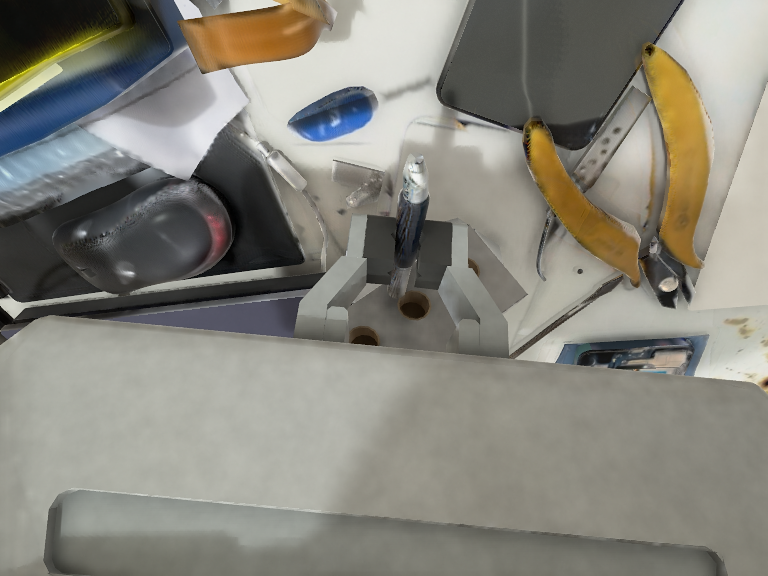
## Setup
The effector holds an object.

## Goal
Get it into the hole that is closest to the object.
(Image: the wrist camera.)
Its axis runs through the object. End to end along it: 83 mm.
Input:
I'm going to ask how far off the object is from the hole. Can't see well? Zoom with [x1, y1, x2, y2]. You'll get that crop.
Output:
[340, 240, 450, 350]
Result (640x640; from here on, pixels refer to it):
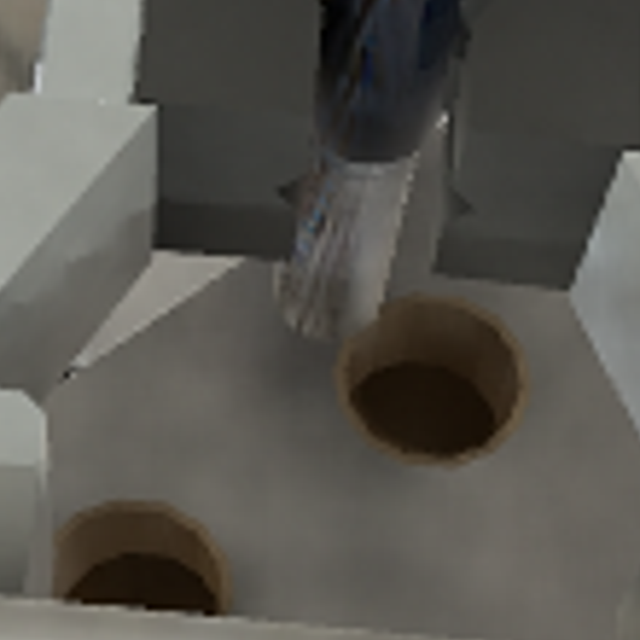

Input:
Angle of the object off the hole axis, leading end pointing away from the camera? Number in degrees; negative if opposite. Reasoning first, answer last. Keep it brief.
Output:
Leading end at (326, 299)
30 mm back along its center line: (354, 102)
If it were straight, that would be at (342, 162)
The difference has a component of 62.7 px away from the camera
At about 15.19 px/mm, that's 62.7 / 15.19 = 4.1 mm
Its tail end leans asin(4.1 / 30) = 8° that way, so its leading end points towards the camera
Answer: -8

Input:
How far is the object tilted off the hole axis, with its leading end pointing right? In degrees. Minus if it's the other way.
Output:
0

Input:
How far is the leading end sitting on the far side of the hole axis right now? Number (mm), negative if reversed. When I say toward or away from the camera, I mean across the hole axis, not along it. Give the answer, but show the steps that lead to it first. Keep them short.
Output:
Leading end at (326, 299), hole at (432, 378)
Gap along the axis ≈ 5.2 mm
Pushed straight in, it lands at (324, 319)
Its miss has a component of 37.2 px away from the camera
Scale that way ≈ 12.92 px/mm
Offset = 37.2 / 12.92 = 2.9 mm
Answer: 2.9

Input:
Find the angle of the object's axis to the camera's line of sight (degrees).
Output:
24 deg

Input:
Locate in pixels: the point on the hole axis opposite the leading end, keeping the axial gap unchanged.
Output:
(438, 360)
